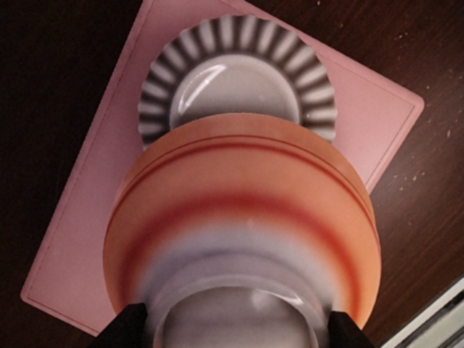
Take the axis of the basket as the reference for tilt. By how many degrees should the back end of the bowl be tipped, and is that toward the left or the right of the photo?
2°, toward the left.
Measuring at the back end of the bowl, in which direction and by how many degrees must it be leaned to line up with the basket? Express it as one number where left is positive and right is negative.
+2°
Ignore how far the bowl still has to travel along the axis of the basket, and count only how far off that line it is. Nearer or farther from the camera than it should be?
nearer
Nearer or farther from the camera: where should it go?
farther
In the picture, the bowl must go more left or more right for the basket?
More left
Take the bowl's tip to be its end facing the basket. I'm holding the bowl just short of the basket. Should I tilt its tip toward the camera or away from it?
Away from the camera.
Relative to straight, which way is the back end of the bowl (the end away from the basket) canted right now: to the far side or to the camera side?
Far side
